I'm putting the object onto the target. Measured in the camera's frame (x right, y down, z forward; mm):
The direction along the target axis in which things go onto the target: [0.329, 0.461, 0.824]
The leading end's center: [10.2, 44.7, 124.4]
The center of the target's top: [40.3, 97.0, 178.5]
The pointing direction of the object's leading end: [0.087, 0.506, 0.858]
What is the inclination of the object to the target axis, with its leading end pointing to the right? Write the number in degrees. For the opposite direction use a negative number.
-14.3
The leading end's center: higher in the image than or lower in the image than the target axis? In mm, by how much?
Higher, 19 mm
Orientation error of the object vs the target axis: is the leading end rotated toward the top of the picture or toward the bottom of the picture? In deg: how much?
Down, 1.4°
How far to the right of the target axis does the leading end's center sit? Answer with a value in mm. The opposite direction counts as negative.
-4
